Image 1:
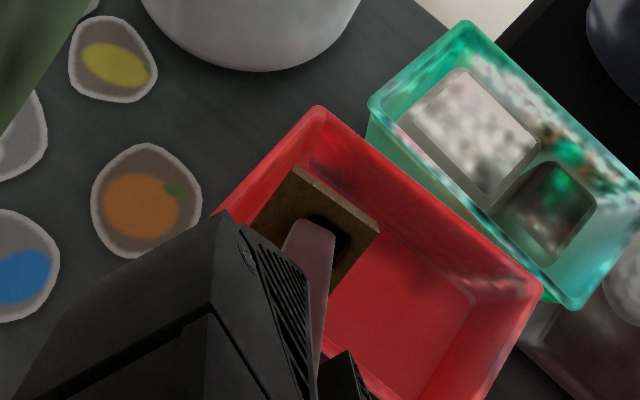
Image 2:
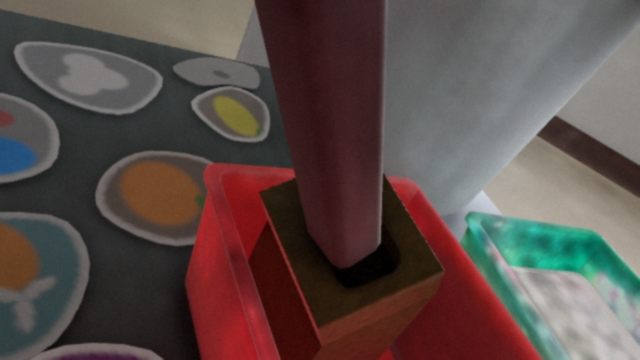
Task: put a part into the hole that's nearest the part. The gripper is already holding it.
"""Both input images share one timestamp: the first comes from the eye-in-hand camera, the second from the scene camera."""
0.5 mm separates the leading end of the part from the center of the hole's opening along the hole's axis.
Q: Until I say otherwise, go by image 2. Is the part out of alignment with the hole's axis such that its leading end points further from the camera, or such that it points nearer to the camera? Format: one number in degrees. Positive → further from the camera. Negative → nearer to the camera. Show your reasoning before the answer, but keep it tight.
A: Leading end at (342, 233)
50 mm back along its center line: (330, 117)
If it were straight, that would be at (338, 122)
The difference has a component of 5.0 px further from the camera
At about 3.79 px/mm, that's 5.0 / 3.79 = 1.3 mm
Its back end leans asin(1.3 / 50) = 1° that way, so its leading end points nearer to the camera
So: -1
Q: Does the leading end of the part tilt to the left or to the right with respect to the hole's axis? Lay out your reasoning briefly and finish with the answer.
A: Leading end at (342, 233)
50 mm back along its center line: (330, 117)
If it were straight, that would be at (338, 122)
The difference has a component of 7.9 px to the left
At about 4.91 px/mm, that's 7.9 / 4.91 = 1.6 mm
Its back end leans asin(1.6 / 50) = 2° that way, so its leading end points to the right
So: Right
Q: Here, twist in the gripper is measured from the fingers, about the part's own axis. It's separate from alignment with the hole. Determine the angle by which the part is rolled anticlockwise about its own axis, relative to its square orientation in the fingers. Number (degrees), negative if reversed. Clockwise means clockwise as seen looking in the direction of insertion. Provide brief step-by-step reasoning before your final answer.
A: Across its leading end, its midline runs from (319, 247) to (365, 219)
Square in the fingers, that would run from (315, 233) to (370, 232)
So it's rolled about 35° anticlockwise
So: 35
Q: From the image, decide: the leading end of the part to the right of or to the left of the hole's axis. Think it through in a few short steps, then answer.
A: Leading end at (342, 233), hole at (357, 243)
Gap along the axis ≈ 0.5 mm
Pushed straight in, it lands at (342, 234)
Its miss has a component of 14.2 px to the left
Scale that way ≈ 3.46 px/mm
Offset = 14.2 / 3.46 = 4.1 mm
So: Left
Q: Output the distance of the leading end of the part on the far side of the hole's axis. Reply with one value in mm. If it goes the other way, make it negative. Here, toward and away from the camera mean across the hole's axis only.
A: 3.2
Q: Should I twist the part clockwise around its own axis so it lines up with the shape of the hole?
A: Yes
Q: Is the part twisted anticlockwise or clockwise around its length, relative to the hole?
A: Anticlockwise
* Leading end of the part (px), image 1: (310, 241)
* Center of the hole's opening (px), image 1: (322, 242)
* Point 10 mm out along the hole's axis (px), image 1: (321, 249)
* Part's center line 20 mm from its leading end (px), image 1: (305, 255)
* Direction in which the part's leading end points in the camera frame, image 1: [0.07, -0.22, 0.97]
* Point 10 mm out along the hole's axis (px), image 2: (357, 227)
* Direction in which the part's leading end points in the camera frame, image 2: [0.09, 0.57, 0.82]
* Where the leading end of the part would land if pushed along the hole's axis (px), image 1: (310, 240)
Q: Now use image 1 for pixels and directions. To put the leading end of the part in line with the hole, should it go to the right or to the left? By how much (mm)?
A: Right, 5.2 mm
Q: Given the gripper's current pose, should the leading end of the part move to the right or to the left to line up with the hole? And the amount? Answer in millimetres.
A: Right, 5.2 mm
